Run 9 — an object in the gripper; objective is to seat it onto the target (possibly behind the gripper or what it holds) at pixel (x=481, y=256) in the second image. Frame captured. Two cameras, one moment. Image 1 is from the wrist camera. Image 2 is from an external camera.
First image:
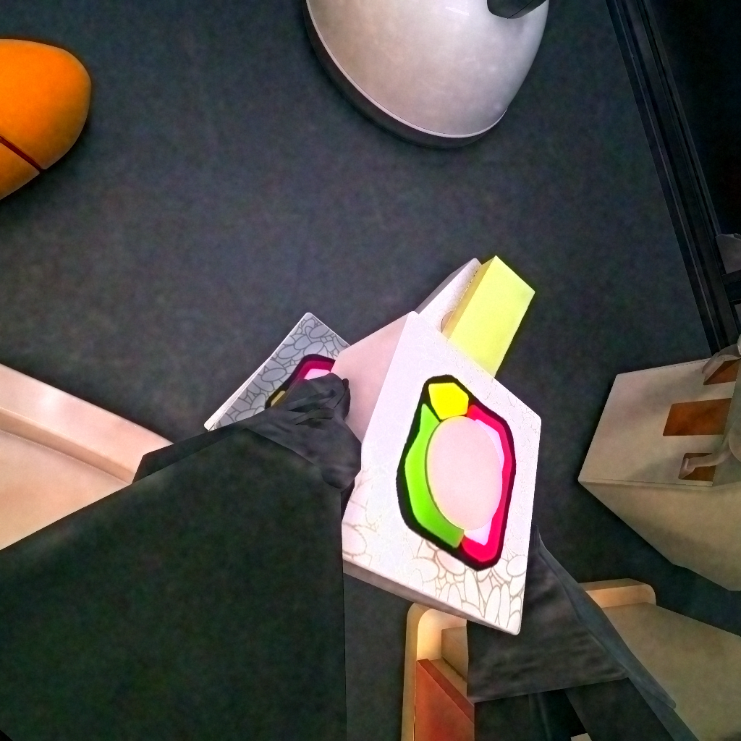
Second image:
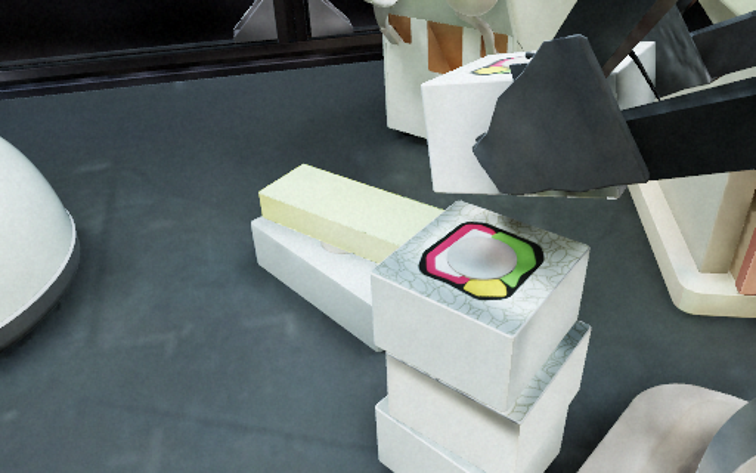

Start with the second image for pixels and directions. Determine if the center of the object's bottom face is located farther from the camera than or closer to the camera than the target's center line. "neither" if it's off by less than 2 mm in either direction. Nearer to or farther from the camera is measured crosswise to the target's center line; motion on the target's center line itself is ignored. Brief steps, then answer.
The second image: leading end at x=547, y=171, target at x=481, y=256
The first image: leading end at x=375, y=473, target at x=325, y=411
Let g be the gap along the axis, d the offset away from the second image's camera, and s the offset to the right in the second image
s ≈ 12.5 mm
In the second image it looks 19.5 mm out along the axis: 0.8 g + 0.6 d - 0.03 s = 19.5
In the first image it looks 7.2 mm out along the axis: 0.27 g + 0.88 d - 0.39 s = 7.2
Solving: g = 18.9 mm, d = 7.9 mm
Answer: Farther
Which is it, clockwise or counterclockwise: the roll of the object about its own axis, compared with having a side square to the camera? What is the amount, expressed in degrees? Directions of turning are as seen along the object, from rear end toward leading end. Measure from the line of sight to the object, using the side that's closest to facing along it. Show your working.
Across its leading end, its midline runs from x=467, y=169 to x=639, y=172
Square to the camera, that would run from x=460, y=177 to x=640, y=164
So it's rolled about 18° clockwise
Answer: 18 degrees clockwise
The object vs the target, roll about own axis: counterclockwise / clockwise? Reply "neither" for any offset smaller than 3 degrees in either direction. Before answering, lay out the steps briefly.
Across its leading end, its midline runs from x=467, y=169 to x=639, y=172
Matched to the target, that would run from x=472, y=166 to x=635, y=176
So it's rolled about 8° counterclockwise
Answer: Counterclockwise
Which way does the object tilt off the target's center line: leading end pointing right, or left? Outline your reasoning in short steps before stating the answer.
Leading end at x=547, y=171
10 mm back along its center line: x=544, y=126
If it were straight, that would be at x=552, y=129
The difference has a component of 7.7 px left
At about 4.89 px/mm, that's 7.7 / 4.89 = 1.6 mm
Its rear end leans asin(1.6 / 10) = 9° that way, so its leading end points right
Answer: Right
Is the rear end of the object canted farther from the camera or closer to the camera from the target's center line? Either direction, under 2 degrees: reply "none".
Farther
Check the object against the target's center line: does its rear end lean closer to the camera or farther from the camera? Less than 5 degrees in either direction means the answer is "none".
Farther
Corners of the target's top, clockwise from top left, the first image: x=308, y=308, x=417, y=398, x=343, y=519, x=210, y=427
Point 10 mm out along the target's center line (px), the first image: x=337, y=408
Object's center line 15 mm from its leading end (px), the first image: x=427, y=468
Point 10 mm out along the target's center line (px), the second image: x=484, y=220
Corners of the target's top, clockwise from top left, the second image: x=366, y=269, x=457, y=196, x=593, y=243, x=514, y=336
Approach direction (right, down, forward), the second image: [0.04, 0.82, 0.57]
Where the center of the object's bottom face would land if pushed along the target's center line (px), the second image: x=538, y=242
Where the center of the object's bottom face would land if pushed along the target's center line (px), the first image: x=346, y=466
